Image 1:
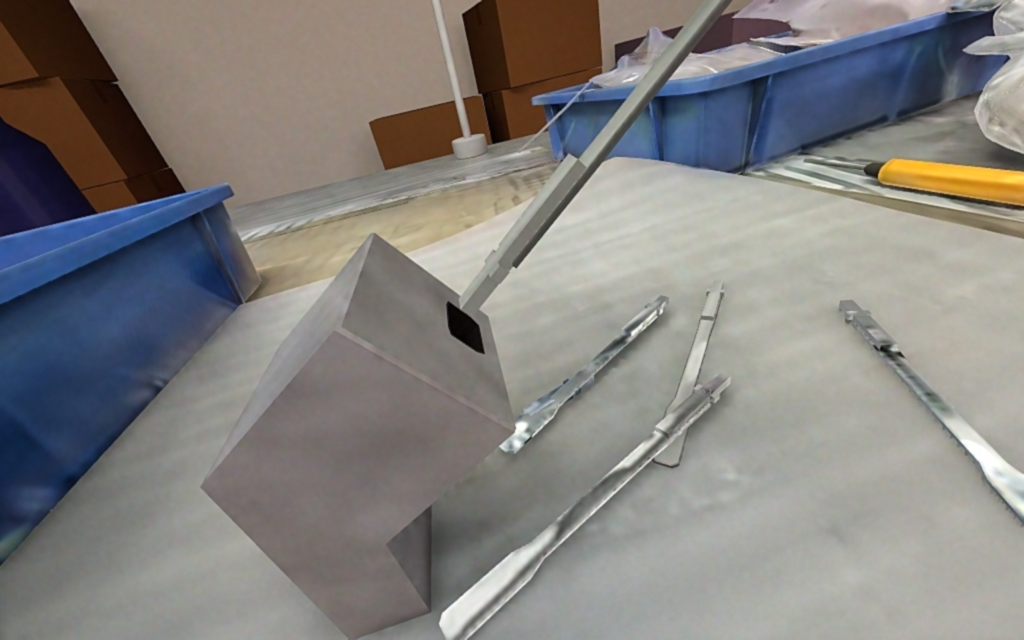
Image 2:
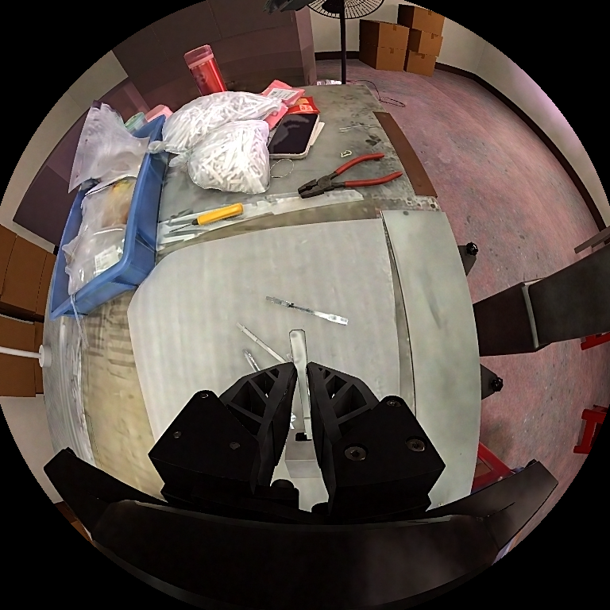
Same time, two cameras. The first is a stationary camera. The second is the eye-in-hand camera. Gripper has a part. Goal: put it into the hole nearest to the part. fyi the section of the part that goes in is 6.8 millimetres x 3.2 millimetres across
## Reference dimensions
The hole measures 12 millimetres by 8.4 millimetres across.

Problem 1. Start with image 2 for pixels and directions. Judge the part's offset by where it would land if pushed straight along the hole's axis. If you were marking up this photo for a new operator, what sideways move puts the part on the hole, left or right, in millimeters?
Left, 4.7 mm
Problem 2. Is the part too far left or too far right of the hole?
right
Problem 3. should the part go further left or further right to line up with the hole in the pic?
further left
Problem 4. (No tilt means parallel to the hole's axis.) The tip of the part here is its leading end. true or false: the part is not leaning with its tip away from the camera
false
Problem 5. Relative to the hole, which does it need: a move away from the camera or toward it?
away
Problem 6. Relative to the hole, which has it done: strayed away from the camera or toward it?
toward
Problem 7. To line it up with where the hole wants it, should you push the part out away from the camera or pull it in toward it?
Push out
